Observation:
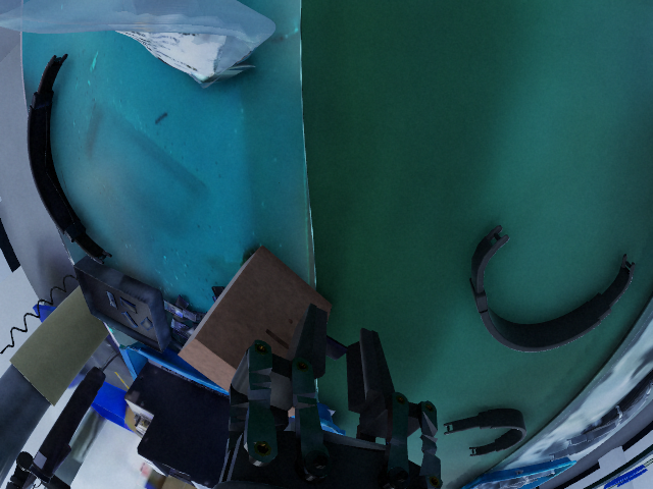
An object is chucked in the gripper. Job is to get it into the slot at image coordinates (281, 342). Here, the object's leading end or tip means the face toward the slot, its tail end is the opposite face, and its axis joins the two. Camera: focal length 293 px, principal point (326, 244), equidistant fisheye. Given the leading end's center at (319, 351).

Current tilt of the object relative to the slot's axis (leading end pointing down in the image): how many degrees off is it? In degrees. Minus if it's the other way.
8.6

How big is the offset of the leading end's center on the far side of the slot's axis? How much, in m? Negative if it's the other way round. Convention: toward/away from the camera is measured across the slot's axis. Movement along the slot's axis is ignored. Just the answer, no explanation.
0.0086

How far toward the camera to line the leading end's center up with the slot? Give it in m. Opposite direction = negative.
0.0086

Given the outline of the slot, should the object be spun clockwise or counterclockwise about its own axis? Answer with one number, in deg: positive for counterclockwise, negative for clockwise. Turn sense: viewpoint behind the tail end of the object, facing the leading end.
-1.2

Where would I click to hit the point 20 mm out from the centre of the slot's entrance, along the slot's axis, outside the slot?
(298, 331)

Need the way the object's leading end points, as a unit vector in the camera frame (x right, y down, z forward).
[-0.59, 0.68, 0.43]

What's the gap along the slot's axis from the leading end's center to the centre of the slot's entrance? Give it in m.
0.0197 m

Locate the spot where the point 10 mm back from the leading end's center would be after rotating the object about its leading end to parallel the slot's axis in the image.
(329, 345)
